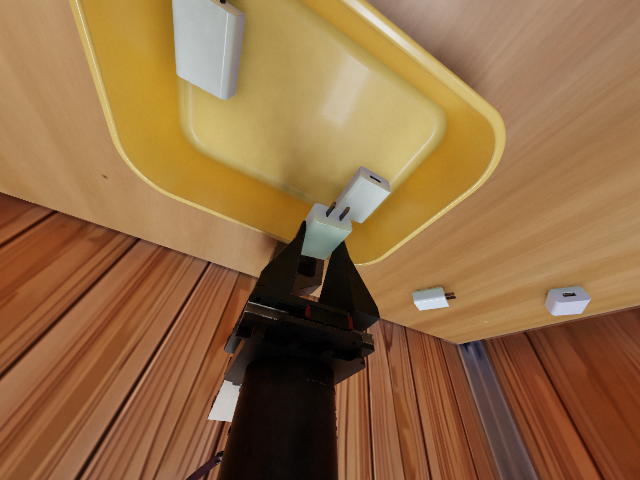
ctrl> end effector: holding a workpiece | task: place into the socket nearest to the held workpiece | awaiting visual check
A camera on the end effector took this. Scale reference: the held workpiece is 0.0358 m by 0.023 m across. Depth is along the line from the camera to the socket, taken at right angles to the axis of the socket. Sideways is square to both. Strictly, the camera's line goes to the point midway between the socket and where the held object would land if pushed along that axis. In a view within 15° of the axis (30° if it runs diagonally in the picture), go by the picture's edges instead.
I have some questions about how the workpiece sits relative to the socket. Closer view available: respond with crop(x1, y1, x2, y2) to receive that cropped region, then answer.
crop(240, 180, 360, 300)
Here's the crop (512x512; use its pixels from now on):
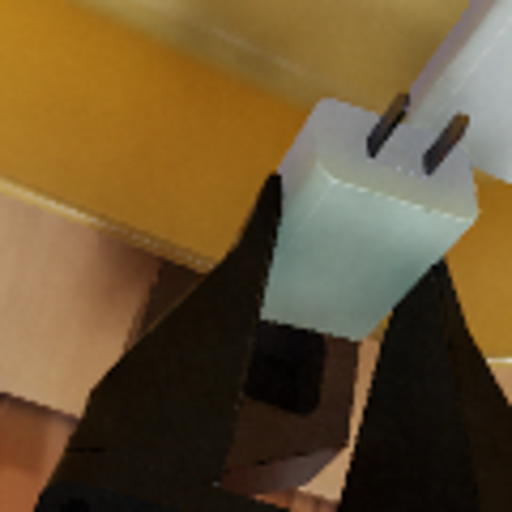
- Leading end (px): [301, 287]
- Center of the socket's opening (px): [254, 351]
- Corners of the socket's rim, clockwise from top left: [194, 283], [329, 335], [316, 421], [168, 369]
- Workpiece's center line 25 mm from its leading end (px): [348, 226]
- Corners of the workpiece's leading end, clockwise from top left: [232, 230], [366, 267], [370, 344], [227, 311]
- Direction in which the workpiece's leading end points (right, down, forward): [-0.44, 0.56, 0.70]
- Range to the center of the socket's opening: 23.4 cm
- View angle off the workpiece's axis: 42°
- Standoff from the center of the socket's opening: 37 mm
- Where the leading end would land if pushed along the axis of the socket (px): [245, 362]
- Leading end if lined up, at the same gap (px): [311, 276]
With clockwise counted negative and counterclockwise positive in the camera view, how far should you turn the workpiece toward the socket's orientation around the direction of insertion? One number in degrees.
-10°
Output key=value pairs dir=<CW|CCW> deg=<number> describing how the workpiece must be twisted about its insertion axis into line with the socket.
dir=CW deg=10
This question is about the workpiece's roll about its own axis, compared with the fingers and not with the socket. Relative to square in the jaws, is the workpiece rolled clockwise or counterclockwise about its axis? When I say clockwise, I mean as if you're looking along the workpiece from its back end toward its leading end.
Counterclockwise
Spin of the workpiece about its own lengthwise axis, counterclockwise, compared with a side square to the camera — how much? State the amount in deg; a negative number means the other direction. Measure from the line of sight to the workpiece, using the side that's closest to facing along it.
30
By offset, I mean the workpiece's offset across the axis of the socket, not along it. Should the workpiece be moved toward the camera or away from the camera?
away from the camera
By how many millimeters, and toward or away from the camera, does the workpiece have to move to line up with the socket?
5 mm away from the camera.
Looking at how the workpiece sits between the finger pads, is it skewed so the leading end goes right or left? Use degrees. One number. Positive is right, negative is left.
0
